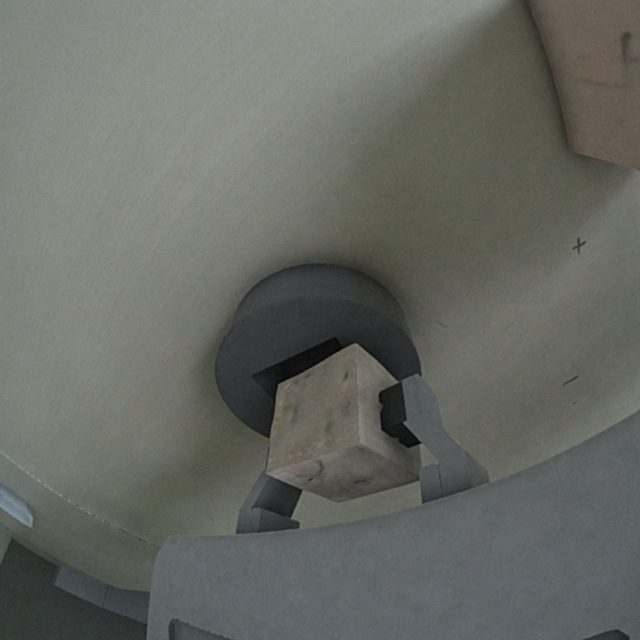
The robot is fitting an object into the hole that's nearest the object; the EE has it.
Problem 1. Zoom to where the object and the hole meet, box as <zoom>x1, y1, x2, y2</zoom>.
<zoom>170, 250, 510, 590</zoom>
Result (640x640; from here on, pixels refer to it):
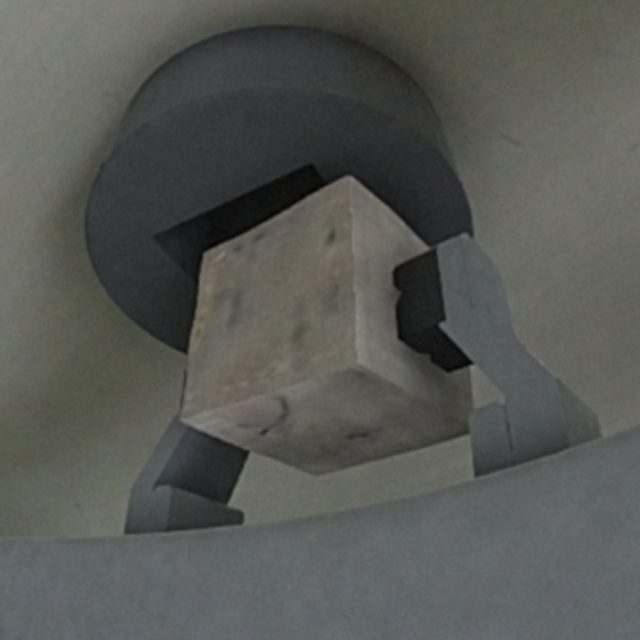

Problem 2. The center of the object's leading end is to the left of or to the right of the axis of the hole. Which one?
right

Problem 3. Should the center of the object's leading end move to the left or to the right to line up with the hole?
left

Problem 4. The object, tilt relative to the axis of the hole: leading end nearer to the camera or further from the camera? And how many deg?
8 degrees nearer

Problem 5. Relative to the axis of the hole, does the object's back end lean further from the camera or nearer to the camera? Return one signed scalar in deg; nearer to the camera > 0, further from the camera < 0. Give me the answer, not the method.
-8

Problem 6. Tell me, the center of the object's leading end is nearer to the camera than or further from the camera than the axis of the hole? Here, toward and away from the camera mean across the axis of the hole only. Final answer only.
nearer

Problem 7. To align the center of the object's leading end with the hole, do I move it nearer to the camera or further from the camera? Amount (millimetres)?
8.5 mm further

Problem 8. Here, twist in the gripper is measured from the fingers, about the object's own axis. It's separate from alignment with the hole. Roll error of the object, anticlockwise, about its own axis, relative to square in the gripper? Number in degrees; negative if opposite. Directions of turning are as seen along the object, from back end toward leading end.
+1

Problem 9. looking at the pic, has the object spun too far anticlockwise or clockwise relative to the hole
anticlockwise

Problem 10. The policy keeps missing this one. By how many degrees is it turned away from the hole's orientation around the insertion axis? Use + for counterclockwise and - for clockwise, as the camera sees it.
10°
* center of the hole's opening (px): (277, 263)
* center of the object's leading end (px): (331, 261)
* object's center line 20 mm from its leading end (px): (332, 340)
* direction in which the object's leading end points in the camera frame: [0.04, -0.66, 0.75]
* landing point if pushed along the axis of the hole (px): (330, 236)
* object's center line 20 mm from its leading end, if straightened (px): (334, 332)
